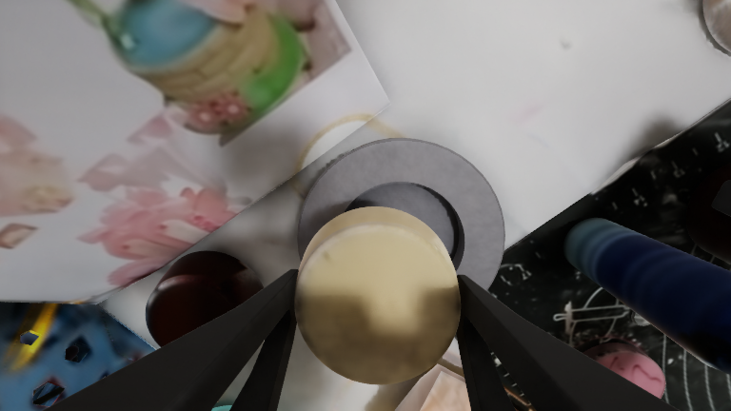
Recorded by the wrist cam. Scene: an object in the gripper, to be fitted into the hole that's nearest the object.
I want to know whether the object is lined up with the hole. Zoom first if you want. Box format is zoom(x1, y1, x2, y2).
zoom(280, 131, 560, 411)
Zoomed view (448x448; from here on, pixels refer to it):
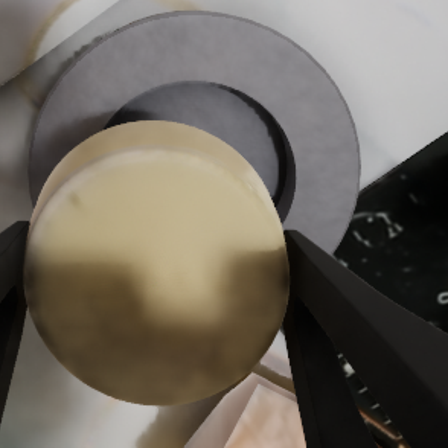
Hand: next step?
Swing the object's rear end 10° away from the camera, pivoting on its leading end. Shift the object 1.24 cm right and 0.32 cm towards the camera. Then slide it straight in.
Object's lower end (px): (154, 241)
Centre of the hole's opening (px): (191, 181)
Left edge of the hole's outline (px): (90, 188)
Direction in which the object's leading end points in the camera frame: [0.04, -0.05, 1.00]
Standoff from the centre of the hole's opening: 3.42 cm
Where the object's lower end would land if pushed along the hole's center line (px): (155, 193)
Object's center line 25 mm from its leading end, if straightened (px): (153, 297)
